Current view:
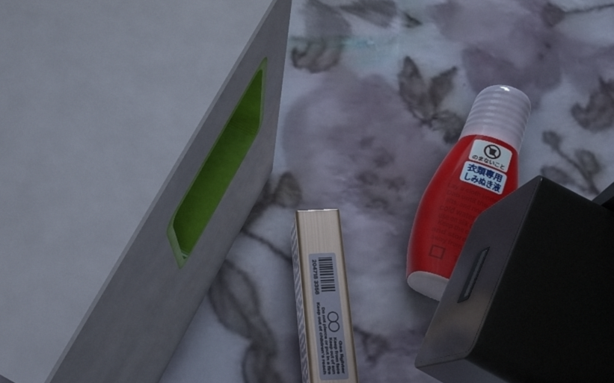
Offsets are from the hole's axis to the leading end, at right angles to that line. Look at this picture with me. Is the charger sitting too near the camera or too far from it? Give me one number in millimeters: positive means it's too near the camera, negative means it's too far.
+7.8 mm

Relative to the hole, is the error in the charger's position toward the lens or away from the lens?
Toward the lens

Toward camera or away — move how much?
7.8 mm away from the camera.

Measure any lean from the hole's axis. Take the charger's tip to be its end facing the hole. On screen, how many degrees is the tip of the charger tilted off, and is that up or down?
4°, up

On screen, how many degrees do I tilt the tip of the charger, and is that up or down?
4°, down

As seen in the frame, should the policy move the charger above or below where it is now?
Below

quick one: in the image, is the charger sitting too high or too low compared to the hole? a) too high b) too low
a

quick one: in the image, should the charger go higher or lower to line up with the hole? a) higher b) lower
b

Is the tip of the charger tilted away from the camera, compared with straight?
No

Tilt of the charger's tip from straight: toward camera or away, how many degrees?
Toward, 5°

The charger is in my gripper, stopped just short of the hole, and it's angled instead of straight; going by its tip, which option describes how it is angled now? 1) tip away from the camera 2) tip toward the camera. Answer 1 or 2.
2
